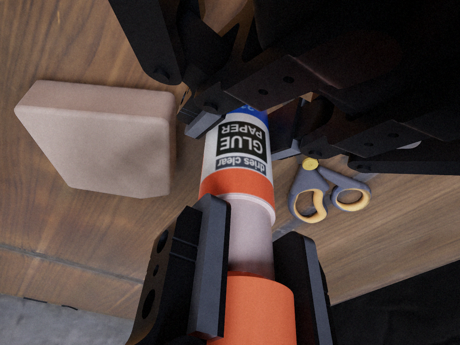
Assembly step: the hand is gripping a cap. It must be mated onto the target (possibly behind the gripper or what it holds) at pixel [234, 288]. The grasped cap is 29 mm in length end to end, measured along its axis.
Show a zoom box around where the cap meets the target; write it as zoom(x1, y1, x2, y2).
zoom(110, 135, 320, 345)
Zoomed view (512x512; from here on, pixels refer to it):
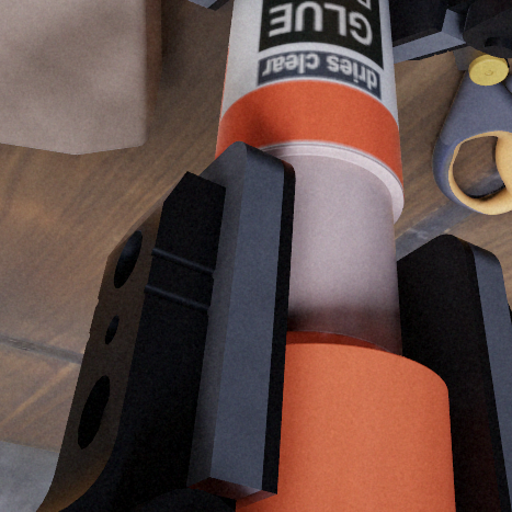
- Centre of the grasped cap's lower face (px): (328, 390)
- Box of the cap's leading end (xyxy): [211, 342, 448, 429]
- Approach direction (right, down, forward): [0.03, -0.74, 0.67]
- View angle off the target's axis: 69 deg
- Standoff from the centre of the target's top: 2.8 mm
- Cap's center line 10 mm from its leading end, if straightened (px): (328, 486)
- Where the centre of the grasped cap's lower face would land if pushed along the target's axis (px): (328, 366)
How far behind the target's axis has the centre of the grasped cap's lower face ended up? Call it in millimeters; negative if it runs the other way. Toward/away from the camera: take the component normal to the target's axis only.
-2.3
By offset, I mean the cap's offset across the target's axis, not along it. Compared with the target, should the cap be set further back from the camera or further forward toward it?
Further back
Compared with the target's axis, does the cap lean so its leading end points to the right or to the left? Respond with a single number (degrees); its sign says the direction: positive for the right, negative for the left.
2
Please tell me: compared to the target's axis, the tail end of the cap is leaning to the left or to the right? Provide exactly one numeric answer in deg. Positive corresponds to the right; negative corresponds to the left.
-2
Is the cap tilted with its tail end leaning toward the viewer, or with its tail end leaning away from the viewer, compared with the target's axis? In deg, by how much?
1 deg away
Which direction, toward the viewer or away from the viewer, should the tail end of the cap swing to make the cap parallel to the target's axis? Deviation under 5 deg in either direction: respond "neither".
neither
